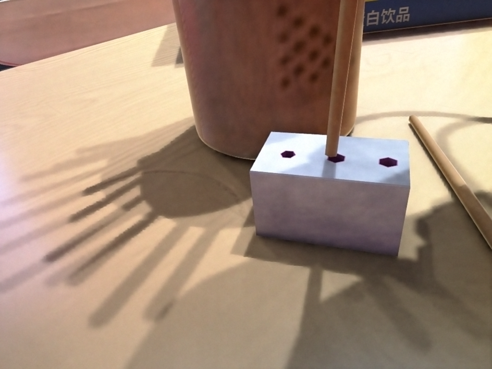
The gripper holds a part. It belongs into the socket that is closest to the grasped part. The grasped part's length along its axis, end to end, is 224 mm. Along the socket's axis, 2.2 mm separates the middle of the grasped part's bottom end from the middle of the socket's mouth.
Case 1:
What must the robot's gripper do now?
Tilt the part's back end 4° left, pivoting on its leading end. Move the part 2 mm right and 1 mm away from the camera. Then push it straight in.
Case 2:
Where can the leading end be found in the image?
(331, 154)
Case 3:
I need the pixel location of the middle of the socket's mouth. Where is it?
(336, 158)
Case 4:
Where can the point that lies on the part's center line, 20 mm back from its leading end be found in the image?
(337, 102)
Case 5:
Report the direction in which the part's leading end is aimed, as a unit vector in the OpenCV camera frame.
[0.02, 0.83, 0.56]
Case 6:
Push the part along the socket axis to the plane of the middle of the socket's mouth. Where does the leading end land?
(330, 159)
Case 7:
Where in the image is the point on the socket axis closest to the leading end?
(336, 152)
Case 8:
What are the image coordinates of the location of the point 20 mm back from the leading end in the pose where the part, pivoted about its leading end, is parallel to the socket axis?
(332, 103)
